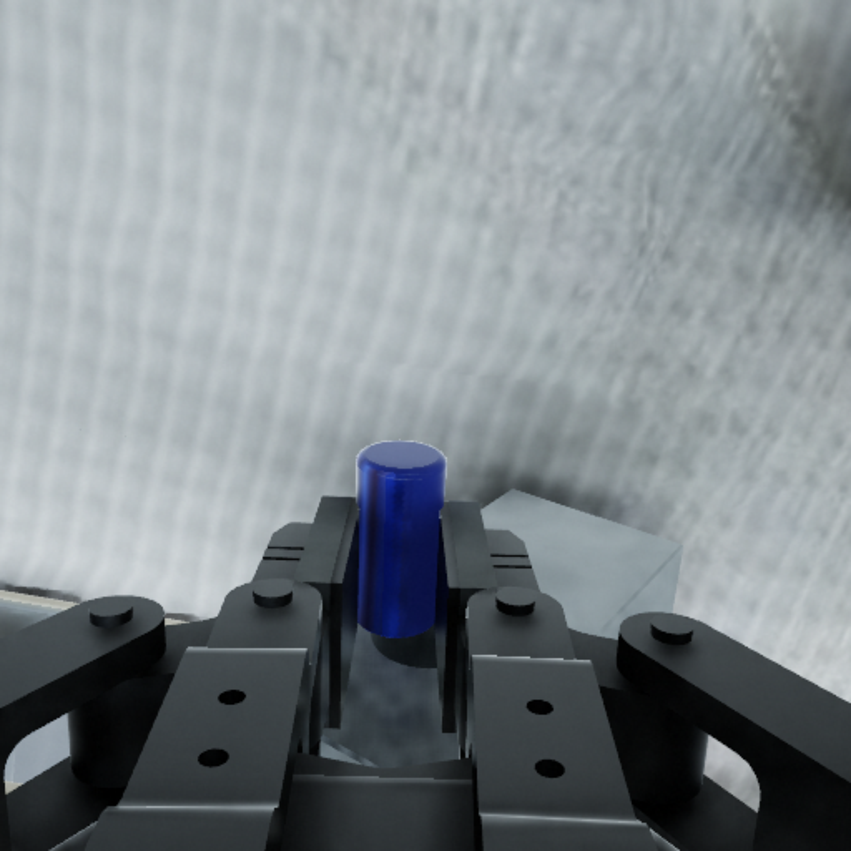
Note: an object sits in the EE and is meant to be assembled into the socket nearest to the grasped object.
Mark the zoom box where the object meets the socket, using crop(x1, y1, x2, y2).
crop(240, 400, 550, 710)
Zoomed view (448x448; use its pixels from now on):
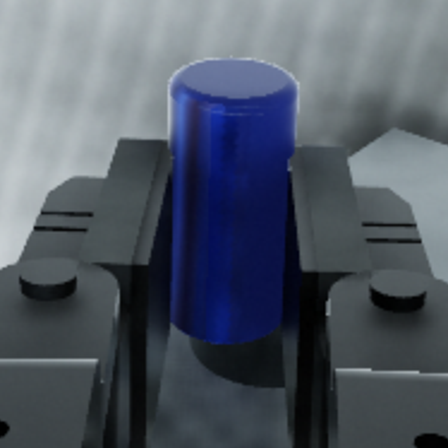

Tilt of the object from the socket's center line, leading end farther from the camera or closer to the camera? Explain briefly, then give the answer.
Leading end at (225, 311)
30 mm back along its center line: (234, 79)
If it were straight, that would be at (233, 83)
The difference has a component of 4.1 px farther from the camera
At about 3.65 px/mm, that's 4.1 / 3.65 = 1.1 mm
Its tail end leans asin(1.1 / 30) = 2° that way, so its leading end points closer to the camera
=> closer

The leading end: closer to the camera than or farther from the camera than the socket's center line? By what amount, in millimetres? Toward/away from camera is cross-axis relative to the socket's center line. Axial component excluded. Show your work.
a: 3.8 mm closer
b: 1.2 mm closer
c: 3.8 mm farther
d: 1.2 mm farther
Leading end at (225, 311), socket at (268, 339)
Gap along the axis ≈ 4.5 mm
Pushed straight in, it lands at (224, 343)
Its miss has a component of 5.9 px closer to the camera
Scale that way ≈ 4.84 px/mm
Offset = 5.9 / 4.84 = 1.2 mm
=> b
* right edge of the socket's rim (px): (347, 342)
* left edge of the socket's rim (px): (189, 335)
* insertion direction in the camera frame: [-0.04, 0.93, 0.37]
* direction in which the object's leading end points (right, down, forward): [-0.04, 0.94, 0.34]
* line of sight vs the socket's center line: 55°
